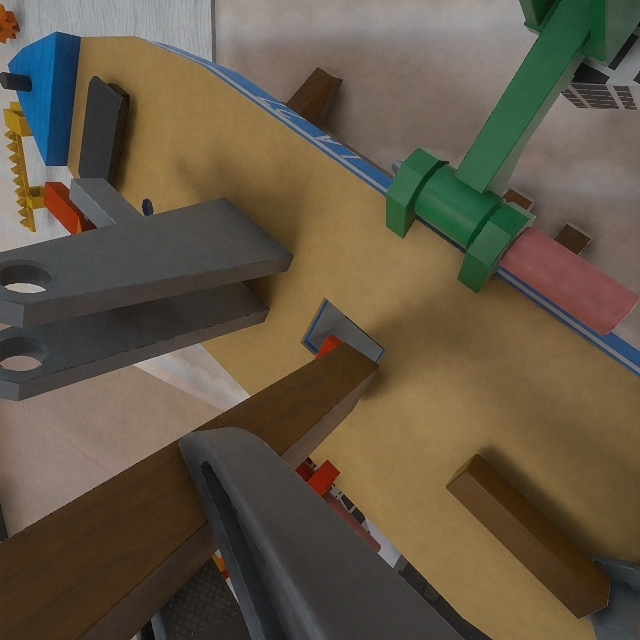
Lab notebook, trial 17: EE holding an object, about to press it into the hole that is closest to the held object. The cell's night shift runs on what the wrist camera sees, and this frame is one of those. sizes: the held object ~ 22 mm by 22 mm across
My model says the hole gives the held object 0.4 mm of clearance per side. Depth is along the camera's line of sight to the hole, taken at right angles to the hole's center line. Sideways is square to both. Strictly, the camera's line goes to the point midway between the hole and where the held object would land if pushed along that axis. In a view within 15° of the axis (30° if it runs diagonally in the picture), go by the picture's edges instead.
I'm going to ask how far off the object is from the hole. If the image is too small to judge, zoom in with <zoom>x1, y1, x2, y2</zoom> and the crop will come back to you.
<zoom>170, 190, 500, 520</zoom>
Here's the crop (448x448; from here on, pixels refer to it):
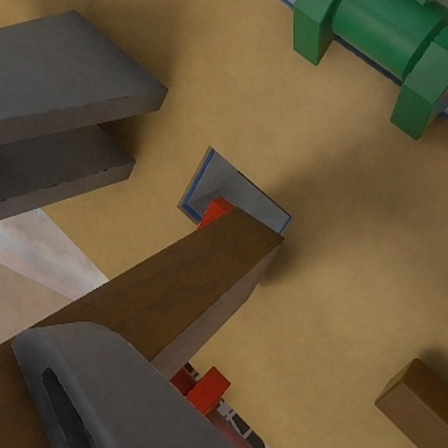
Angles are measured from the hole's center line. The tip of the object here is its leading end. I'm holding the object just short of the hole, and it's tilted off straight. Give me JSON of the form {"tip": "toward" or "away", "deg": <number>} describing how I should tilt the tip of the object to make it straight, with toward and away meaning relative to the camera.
{"tip": "toward", "deg": 14.6}
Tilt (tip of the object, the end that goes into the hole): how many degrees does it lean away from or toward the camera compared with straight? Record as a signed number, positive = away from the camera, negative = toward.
14.6°
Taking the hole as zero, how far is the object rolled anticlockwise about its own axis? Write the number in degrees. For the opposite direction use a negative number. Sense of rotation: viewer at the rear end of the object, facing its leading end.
5.0
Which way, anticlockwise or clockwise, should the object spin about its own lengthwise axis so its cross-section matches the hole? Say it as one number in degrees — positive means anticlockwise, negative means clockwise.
-5.0
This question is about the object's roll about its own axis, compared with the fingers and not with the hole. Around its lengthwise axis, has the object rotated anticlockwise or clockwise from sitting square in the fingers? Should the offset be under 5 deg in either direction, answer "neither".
Anticlockwise
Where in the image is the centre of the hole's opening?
(231, 211)
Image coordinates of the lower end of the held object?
(235, 245)
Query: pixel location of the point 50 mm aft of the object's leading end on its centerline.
(153, 306)
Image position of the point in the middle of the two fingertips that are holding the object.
(13, 393)
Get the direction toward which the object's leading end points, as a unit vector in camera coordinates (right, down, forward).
[0.39, -0.16, 0.91]
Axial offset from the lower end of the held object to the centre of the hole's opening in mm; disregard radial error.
4 mm
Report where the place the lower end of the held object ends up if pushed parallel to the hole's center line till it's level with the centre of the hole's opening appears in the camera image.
(243, 240)
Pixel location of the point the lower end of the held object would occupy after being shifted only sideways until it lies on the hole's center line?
(222, 216)
